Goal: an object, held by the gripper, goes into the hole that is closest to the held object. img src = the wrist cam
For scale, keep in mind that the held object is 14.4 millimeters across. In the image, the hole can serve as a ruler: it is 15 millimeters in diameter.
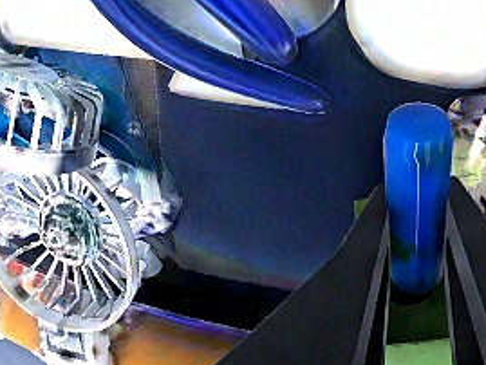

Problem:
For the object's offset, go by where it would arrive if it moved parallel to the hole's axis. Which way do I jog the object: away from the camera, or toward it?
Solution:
toward

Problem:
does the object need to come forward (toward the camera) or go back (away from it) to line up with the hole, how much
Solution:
forward, 2 mm

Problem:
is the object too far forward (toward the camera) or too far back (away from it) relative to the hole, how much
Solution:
too far back, 2 mm

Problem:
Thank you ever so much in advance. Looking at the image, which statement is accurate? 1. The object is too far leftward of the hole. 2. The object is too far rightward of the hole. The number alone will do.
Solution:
2

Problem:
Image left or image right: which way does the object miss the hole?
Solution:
Image right

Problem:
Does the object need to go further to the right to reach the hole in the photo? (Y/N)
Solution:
N

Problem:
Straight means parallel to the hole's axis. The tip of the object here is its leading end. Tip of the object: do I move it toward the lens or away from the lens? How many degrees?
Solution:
Toward the lens, 4°
